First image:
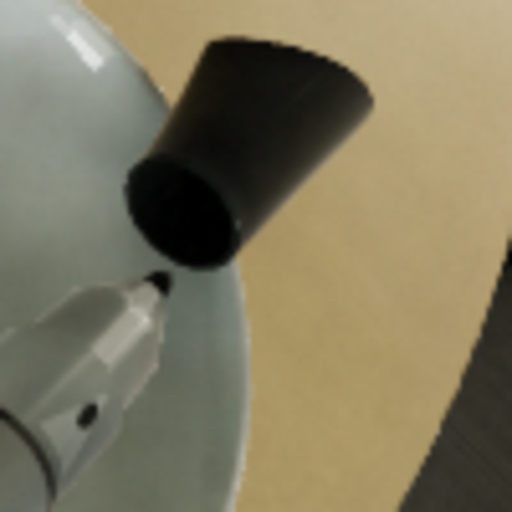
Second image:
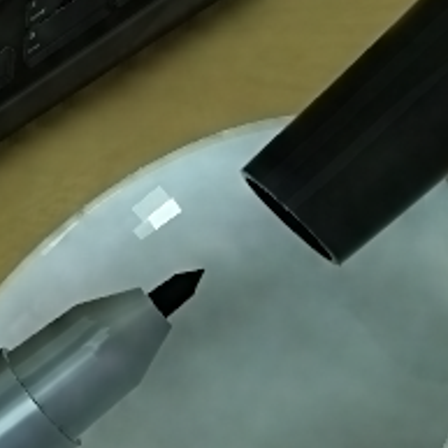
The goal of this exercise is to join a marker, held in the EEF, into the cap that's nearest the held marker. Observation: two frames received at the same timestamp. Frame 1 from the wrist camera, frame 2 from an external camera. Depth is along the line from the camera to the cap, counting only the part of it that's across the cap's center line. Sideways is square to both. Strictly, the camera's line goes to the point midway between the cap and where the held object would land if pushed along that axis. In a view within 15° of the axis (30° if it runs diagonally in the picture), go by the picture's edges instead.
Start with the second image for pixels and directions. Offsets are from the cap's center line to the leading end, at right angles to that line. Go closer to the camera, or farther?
Farther.

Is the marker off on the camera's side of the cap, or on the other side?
the camera's side

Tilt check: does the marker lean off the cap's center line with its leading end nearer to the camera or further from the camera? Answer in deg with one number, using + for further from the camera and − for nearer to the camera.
+1

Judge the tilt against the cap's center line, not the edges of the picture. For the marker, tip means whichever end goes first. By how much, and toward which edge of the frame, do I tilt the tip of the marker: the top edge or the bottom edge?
5° toward the top edge
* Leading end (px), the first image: (171, 270)
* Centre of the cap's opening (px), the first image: (181, 214)
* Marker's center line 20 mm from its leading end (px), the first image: (78, 366)
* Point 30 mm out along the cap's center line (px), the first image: (34, 360)
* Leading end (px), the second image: (205, 268)
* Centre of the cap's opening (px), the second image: (289, 218)
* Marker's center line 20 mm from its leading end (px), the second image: (68, 375)
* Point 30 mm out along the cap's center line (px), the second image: (100, 394)
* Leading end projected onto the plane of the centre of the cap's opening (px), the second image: (276, 201)
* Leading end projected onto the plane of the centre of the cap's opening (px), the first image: (218, 221)

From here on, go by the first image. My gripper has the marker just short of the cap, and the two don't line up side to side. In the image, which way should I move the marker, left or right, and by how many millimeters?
Left, 3.7 mm
